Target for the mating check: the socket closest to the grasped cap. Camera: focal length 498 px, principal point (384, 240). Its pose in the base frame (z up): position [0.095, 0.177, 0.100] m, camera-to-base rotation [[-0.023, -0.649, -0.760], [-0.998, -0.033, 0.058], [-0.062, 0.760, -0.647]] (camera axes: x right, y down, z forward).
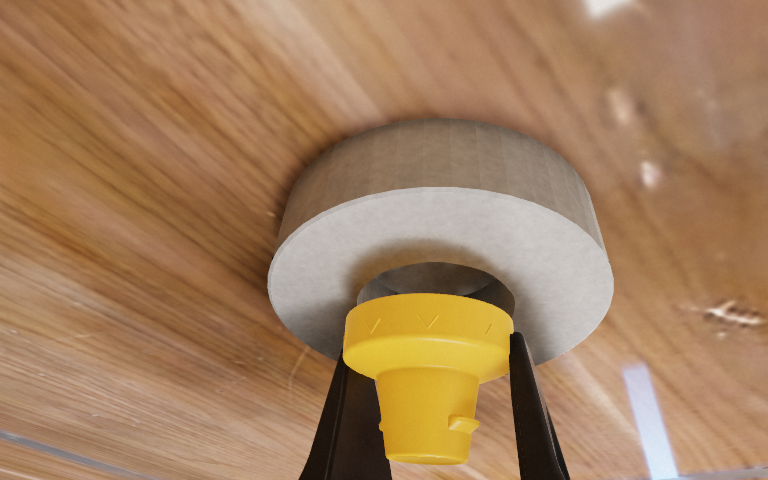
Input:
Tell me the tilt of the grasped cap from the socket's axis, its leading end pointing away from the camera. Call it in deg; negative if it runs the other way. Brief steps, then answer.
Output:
If it were straight, the grasped cap would be seen about 59° from end-on
It's seen about 71° from end-on
Its rear end leans 71 - 59 = 12° further from the camera, so its leading end points nearer to the camera
So: -12
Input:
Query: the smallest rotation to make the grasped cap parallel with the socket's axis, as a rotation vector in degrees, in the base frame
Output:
[0, 11, 0]
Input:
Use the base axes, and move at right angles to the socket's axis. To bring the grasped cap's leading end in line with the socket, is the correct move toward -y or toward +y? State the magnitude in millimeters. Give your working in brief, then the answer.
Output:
Move to the right ≈ 1.7 mm, along [0.05, -1.00, 0.00]
Move further from the camera ≈ 11.0 mm, along [-1.00, -0.05, 0.00]
y: 1.7 × -1.0 + 11.0 × -0.05 = -2.2 mm
So: -y, 2.2 mm
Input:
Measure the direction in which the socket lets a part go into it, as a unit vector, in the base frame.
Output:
[0.00, 0.00, -1.00]
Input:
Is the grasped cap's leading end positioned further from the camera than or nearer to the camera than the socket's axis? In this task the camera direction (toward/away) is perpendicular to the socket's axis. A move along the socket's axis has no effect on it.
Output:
nearer
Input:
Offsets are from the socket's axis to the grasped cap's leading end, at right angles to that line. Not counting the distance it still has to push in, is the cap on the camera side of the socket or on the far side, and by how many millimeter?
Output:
On the camera side, 11.0 mm.
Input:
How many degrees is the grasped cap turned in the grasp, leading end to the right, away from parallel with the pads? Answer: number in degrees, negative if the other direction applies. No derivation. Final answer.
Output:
0
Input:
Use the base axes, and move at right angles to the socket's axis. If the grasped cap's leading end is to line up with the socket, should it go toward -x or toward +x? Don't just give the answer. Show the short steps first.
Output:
Move to the right ≈ 1.7 mm, along [0.05, -1.00, 0.00]
Move further from the camera ≈ 11.0 mm, along [-1.00, -0.05, 0.00]
x: 1.7 × 0.05 + 11.0 × -1.0 = -10.9 mm
So: -x
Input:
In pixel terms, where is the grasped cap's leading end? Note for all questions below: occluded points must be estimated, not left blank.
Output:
(428, 325)
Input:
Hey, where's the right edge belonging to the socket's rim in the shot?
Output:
(514, 311)
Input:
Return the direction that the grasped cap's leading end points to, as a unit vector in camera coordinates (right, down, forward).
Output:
[0.06, -0.87, 0.48]
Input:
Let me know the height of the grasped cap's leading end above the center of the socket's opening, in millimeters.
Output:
11.4 mm
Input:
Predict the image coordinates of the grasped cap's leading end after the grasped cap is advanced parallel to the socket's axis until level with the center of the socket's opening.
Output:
(428, 287)
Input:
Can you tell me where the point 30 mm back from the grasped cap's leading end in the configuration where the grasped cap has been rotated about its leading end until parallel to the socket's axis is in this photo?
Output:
(427, 451)
